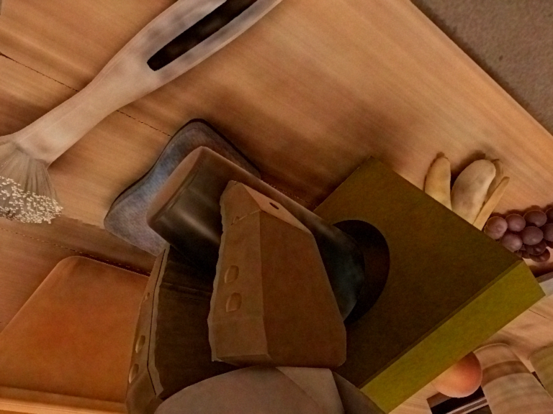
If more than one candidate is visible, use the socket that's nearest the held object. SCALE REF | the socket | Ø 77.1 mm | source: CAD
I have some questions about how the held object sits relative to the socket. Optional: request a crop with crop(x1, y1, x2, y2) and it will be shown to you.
crop(100, 74, 440, 414)
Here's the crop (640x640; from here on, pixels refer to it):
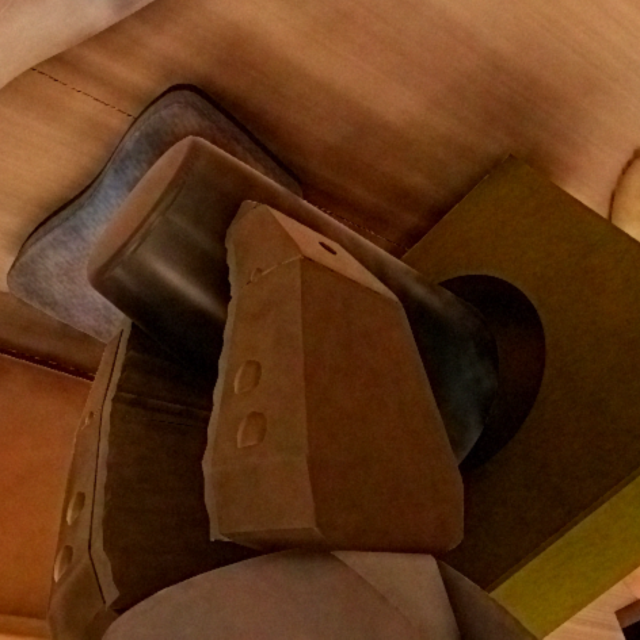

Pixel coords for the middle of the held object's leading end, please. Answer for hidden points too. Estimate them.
(405, 393)

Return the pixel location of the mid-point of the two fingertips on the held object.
(214, 261)

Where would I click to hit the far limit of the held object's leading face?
(355, 354)

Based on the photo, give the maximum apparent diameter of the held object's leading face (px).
228

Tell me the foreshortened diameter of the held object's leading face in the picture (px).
149

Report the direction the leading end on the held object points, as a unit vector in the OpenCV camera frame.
[0.71, 0.56, 0.43]

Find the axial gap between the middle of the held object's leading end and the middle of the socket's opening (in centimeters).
0.82

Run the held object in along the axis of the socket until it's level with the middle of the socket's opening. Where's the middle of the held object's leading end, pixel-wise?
(419, 403)

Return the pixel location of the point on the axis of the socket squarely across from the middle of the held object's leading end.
(428, 358)

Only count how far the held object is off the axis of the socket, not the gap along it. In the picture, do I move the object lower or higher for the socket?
Move it higher in the picture.

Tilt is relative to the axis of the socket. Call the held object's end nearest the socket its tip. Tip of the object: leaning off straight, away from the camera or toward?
Toward

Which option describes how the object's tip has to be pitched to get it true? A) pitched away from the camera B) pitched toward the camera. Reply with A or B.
A
